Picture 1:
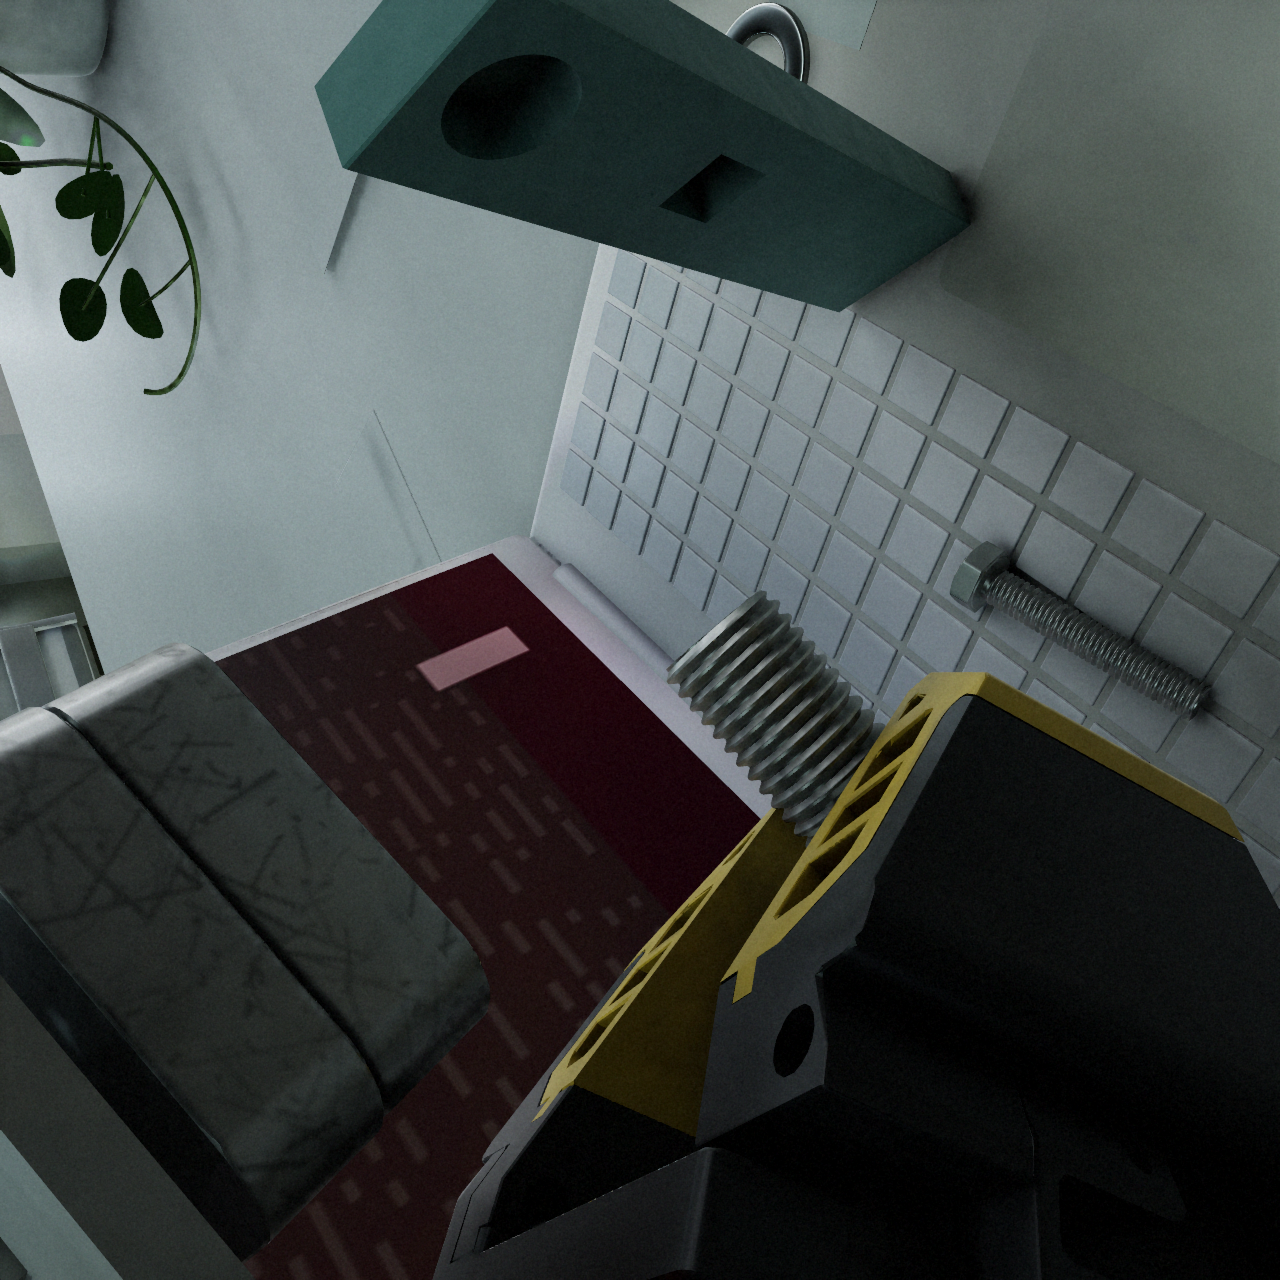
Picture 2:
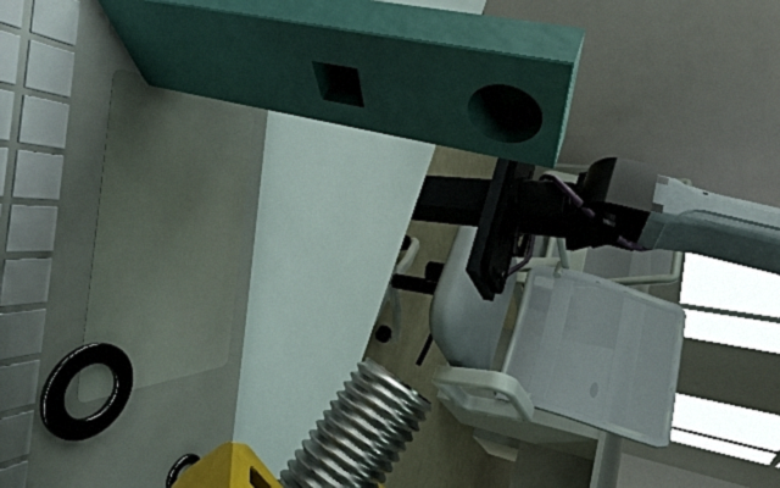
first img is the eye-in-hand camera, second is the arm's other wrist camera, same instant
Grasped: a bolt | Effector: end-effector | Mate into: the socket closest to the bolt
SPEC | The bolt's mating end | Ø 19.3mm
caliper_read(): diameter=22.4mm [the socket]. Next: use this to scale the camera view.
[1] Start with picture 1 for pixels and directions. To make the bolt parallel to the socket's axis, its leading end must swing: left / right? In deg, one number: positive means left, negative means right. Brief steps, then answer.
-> Leading end at (710, 630)
20 mm back along its center line: (804, 739)
If it were straight, that would be at (761, 765)
The difference has a component of 48.8 px right
At about 7.27 px/mm, that's 48.8 / 7.27 = 6.7 mm
Its tail end leans asin(6.7 / 20) = 20° that way, so its leading end points left
Answer: -20
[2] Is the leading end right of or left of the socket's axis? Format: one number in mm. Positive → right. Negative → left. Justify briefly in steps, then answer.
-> Leading end at (710, 630), socket at (512, 110)
Gap along the axis ≈ 85.4 mm
Pushed straight in, it lands at (514, 107)
Its miss has a component of 3.0 px right
Scale that way ≈ 6.6 px/mm
Offset = 3.0 / 6.6 = 0.5 mm
Answer: 0.5
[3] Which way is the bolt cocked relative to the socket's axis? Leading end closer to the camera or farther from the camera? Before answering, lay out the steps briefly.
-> If it were straight, the bolt would be seen about 82° from end-on
It's seen about 89° from end-on
Its tail end leans 89 - 82 = 7° farther from the camera, so its leading end points closer to the camera
Answer: closer
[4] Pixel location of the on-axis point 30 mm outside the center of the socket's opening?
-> (577, 283)
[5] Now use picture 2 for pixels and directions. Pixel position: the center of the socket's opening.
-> (504, 115)
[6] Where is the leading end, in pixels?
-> (400, 380)
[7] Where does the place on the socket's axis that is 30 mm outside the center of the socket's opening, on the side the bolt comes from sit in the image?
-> (474, 191)
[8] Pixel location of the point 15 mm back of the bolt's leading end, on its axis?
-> (360, 438)
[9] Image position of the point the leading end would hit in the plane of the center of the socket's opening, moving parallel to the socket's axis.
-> (504, 116)
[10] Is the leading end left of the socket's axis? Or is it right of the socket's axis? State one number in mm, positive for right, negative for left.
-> 0.2
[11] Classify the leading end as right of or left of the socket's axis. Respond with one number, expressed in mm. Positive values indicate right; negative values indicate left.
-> 0.2
